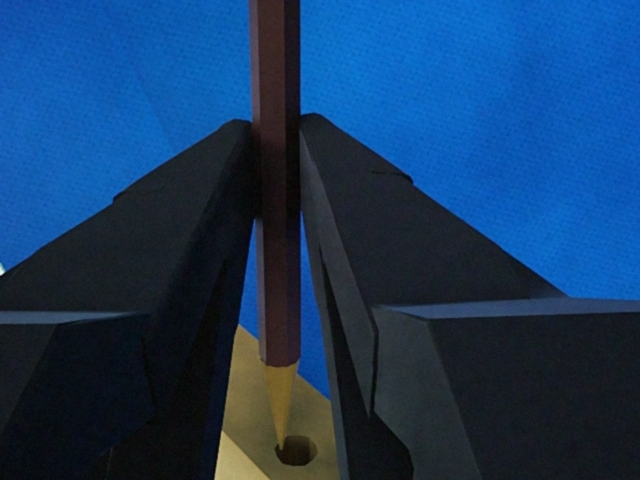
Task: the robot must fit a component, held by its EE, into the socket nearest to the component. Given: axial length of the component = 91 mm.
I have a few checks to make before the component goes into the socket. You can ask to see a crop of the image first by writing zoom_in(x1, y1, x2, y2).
zoom_in(170, 250, 400, 480)
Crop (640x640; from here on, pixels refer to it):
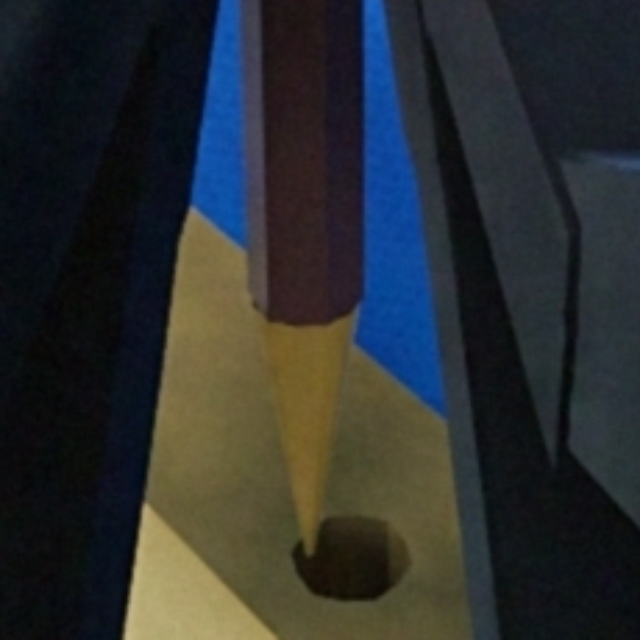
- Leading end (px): (309, 552)
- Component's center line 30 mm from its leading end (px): (303, 152)
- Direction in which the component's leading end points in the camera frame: [-0.01, 0.90, 0.43]
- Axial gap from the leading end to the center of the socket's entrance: 2.9 mm
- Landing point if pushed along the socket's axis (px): (310, 584)
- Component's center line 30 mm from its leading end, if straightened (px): (300, 177)
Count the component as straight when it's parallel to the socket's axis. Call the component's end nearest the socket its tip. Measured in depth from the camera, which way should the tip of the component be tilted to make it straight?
Away from the camera
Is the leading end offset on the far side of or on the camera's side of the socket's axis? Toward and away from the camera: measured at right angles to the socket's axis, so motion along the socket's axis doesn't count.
Camera's side
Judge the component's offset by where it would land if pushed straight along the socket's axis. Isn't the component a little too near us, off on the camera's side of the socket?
Yes
